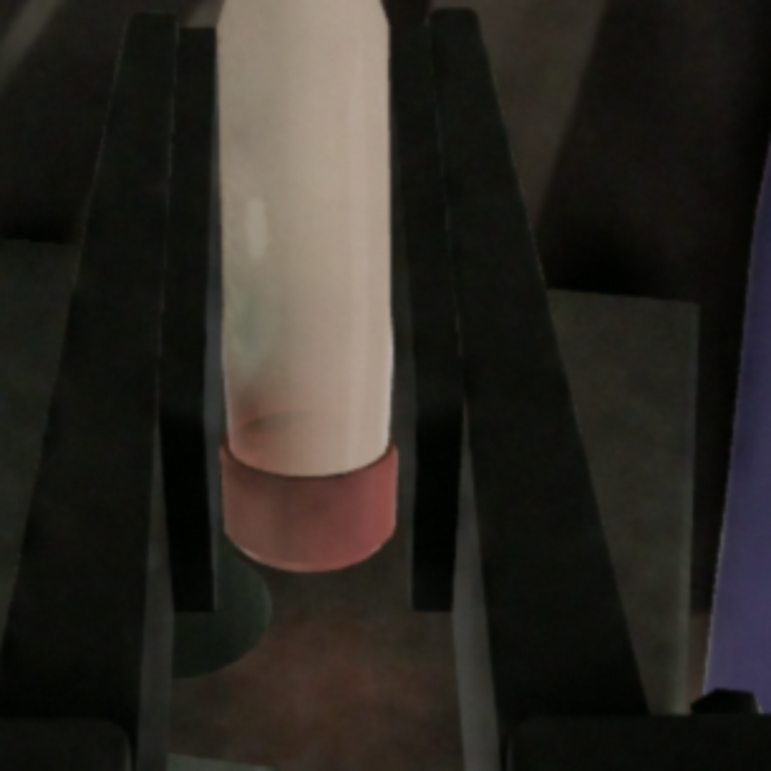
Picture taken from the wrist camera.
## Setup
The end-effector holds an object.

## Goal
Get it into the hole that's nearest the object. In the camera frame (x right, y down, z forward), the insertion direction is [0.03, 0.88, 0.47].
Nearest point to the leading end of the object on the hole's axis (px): x=171, y=515
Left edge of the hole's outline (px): x=82, y=613
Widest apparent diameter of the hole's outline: 190 px
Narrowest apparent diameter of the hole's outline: 134 px
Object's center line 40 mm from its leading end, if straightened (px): x=301, y=140
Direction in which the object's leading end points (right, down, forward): [0.02, 0.97, 0.23]
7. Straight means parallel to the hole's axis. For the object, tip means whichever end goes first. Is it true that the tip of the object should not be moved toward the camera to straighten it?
Yes
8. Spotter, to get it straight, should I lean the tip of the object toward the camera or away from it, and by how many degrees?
Away from the camera, 15°
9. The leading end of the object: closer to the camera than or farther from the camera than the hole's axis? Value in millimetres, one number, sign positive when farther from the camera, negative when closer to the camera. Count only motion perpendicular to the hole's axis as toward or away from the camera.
-3.8
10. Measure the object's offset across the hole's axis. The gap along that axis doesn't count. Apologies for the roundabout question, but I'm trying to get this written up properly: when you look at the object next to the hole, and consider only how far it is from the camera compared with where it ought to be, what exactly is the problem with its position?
It's too close to the camera
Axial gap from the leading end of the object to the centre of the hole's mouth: 10.8 mm
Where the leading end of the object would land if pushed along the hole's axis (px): x=311, y=632
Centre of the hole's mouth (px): x=177, y=608
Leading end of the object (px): x=309, y=538
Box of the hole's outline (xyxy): [82, 544, 272, 679]
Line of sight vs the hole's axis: 47°
